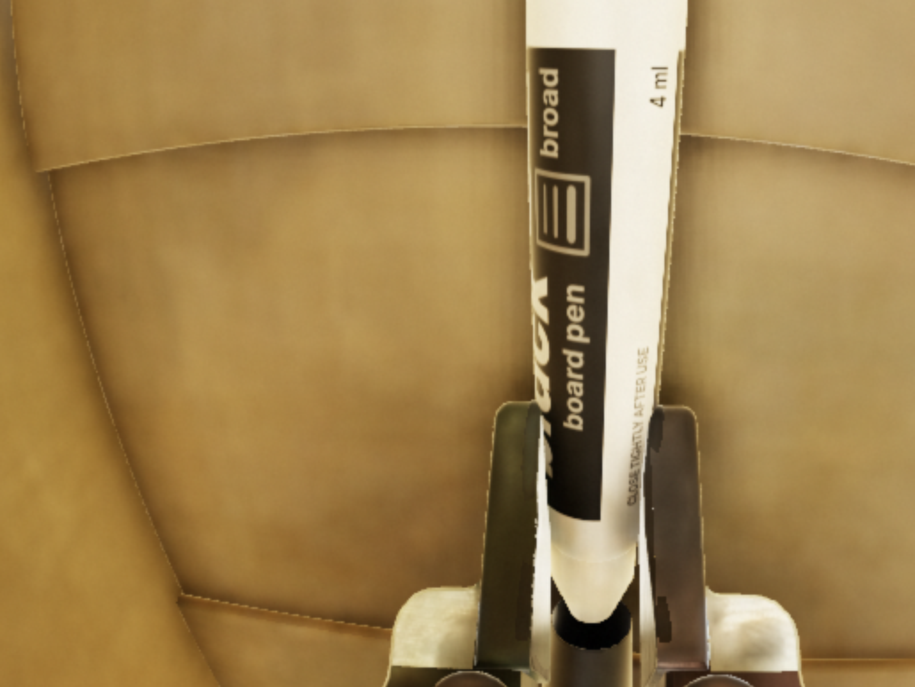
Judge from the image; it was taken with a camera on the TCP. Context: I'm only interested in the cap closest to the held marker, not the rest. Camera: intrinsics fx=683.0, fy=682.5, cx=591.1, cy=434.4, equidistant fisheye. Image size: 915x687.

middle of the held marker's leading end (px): x=591, y=606
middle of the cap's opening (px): x=591, y=620
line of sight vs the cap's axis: 40 deg
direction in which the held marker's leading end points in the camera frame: [-0.02, 0.83, 0.56]
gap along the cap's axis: 1.7 mm
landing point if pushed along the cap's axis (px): x=591, y=612
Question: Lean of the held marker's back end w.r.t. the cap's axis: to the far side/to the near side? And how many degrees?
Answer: 0 deg
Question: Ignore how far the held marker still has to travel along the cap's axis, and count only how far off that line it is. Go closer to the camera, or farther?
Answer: Closer.
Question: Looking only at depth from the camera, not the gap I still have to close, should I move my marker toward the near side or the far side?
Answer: Toward the near side.
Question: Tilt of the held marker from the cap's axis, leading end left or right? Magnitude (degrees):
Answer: right, 1 deg
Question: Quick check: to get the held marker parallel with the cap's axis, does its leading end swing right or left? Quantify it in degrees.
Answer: left, 1 deg
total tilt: 1 deg
